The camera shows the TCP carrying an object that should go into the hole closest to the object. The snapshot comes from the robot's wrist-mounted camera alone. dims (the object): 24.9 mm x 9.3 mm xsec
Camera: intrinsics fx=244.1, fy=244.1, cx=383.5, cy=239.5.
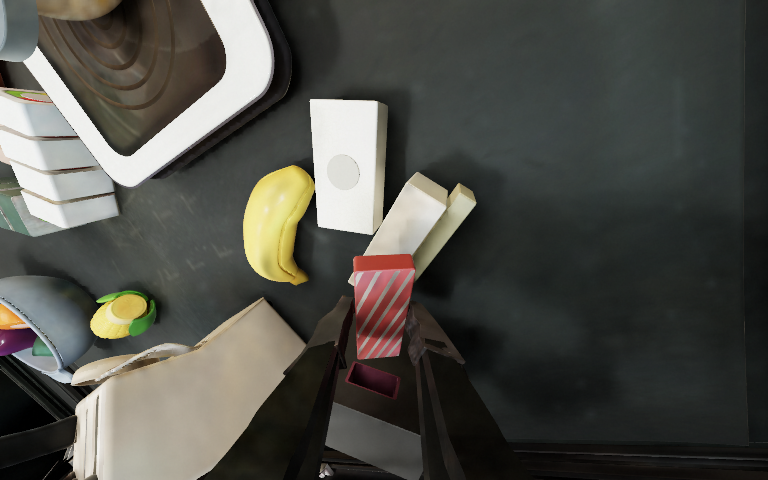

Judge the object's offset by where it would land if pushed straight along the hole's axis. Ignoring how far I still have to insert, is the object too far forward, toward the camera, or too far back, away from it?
It's too far back.
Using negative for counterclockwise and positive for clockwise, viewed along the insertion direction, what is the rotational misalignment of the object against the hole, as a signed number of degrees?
-23°
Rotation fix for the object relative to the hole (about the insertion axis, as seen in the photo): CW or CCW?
CW
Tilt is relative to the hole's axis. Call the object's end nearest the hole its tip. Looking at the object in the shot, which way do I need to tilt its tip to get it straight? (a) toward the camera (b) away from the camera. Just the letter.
a
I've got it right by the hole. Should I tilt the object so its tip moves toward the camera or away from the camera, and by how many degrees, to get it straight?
Tip toward the camera, 14°
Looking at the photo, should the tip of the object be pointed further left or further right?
It should be pointed further left.
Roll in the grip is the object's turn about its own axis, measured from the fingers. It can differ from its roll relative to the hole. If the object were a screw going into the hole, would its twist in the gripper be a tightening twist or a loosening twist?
It would be a loosening twist of 8 degrees.
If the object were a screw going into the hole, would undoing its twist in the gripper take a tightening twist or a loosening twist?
It would take a tightening twist of 8 degrees.
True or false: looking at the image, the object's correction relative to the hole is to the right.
True
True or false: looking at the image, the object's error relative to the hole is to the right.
False
